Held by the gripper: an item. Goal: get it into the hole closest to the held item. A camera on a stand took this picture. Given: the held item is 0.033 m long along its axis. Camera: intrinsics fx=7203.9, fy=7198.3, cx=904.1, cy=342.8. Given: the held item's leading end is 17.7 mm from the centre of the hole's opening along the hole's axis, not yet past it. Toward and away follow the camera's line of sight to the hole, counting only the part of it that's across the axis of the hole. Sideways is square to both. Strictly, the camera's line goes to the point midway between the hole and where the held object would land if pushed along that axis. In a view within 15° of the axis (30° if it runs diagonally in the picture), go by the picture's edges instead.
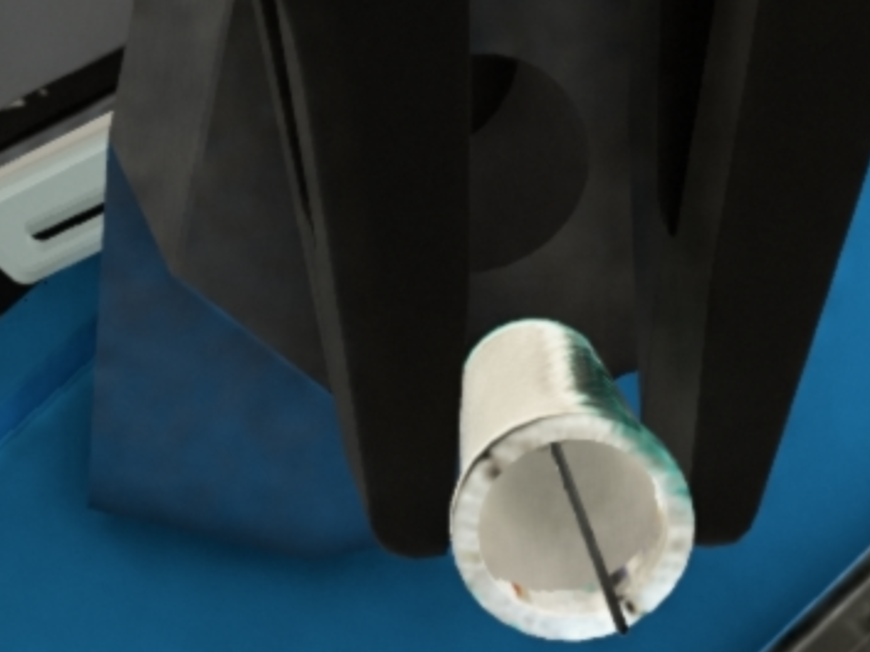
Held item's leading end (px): x=531, y=384
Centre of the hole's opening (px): x=474, y=164
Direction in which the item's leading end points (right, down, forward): [-0.15, -0.32, 0.93]
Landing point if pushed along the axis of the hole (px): x=467, y=272
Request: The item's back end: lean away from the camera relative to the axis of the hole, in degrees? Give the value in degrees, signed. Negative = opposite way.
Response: -3
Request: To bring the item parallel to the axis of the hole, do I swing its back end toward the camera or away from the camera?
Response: Away
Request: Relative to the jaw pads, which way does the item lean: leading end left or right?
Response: Right
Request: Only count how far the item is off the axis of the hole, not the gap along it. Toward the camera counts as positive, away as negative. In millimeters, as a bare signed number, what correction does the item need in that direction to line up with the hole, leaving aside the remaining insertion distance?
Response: 5
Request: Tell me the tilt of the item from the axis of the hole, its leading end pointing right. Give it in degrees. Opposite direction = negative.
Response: 4
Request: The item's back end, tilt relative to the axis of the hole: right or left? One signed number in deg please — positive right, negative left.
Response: -4
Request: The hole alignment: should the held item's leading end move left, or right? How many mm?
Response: Right, 3 mm
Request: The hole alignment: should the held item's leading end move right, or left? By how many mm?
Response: Right, 3 mm
